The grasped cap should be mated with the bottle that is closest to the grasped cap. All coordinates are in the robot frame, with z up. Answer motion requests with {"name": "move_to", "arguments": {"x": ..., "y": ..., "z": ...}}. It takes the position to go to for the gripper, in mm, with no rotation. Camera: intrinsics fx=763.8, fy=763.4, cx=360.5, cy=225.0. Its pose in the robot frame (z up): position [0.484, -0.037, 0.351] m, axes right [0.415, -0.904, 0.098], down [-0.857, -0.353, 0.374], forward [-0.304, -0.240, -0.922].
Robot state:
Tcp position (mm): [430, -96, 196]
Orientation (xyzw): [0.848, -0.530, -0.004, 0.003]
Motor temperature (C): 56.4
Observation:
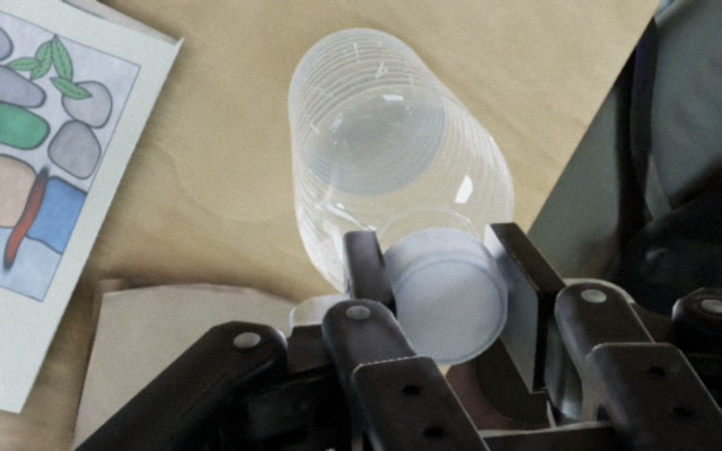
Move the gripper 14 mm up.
{"name": "move_to", "arguments": {"x": 430, "y": -96, "z": 210}}

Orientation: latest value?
[0.848, -0.530, -0.004, 0.003]

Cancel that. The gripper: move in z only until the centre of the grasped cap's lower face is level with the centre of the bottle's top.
{"name": "move_to", "arguments": {"x": 430, "y": -96, "z": 178}}
